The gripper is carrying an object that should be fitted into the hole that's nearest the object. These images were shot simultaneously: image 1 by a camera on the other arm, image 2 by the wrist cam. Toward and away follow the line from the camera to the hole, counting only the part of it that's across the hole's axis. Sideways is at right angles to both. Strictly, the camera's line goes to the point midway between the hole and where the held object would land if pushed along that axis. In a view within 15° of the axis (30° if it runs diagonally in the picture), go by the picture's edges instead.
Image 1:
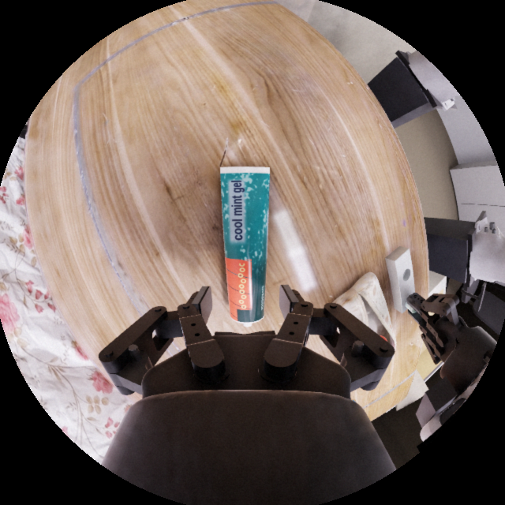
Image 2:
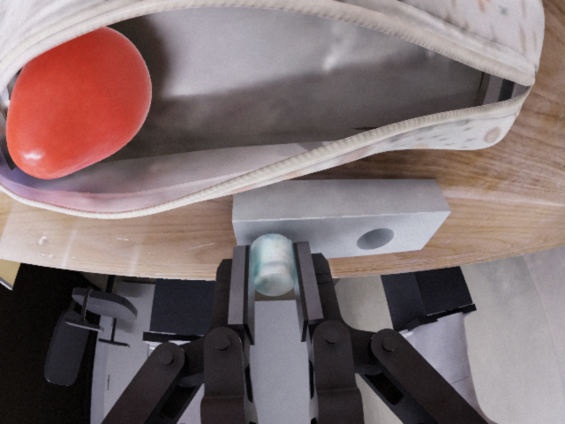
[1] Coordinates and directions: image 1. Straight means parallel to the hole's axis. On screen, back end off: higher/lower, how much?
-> Lower, 11°

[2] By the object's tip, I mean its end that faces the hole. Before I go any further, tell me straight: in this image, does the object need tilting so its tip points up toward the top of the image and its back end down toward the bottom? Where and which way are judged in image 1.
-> No

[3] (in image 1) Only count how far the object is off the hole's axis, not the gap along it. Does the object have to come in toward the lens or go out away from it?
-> out

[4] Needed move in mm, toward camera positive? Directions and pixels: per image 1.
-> -2.8 mm

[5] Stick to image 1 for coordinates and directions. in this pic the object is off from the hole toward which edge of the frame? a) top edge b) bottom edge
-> b

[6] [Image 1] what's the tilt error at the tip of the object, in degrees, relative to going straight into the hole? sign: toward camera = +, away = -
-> -8°

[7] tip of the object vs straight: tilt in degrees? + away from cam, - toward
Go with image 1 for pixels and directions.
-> +8°
